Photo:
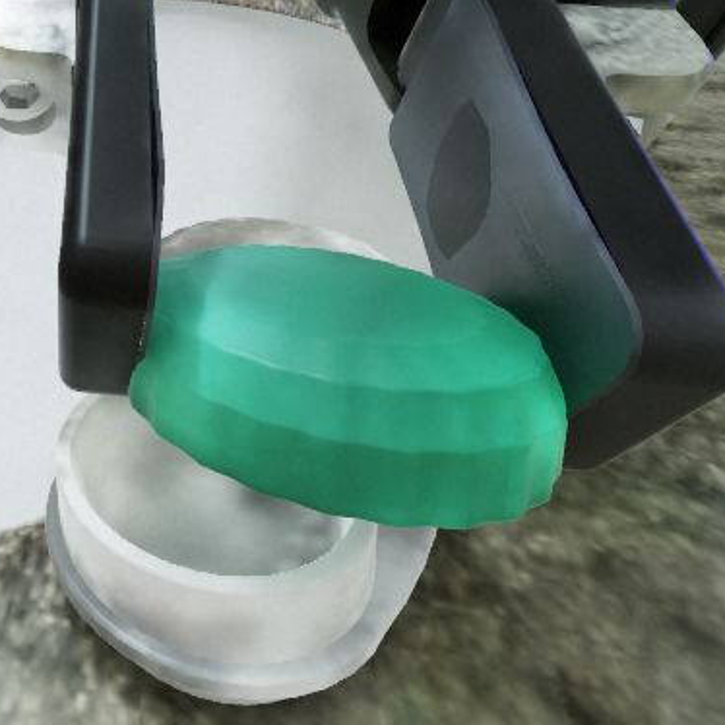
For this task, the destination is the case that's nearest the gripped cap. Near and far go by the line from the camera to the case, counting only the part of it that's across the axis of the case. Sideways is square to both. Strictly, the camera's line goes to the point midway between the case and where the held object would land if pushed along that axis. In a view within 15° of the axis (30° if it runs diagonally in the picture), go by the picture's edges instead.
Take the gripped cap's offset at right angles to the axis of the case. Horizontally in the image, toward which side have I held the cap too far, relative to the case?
The right.
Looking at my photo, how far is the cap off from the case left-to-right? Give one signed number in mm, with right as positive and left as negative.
+8.7 mm
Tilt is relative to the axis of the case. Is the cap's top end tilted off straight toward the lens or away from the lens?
Away from the lens, 11 degrees.
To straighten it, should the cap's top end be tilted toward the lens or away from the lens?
Toward the lens, 11 degrees.
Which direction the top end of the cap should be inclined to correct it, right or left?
It should be inclined to the left.
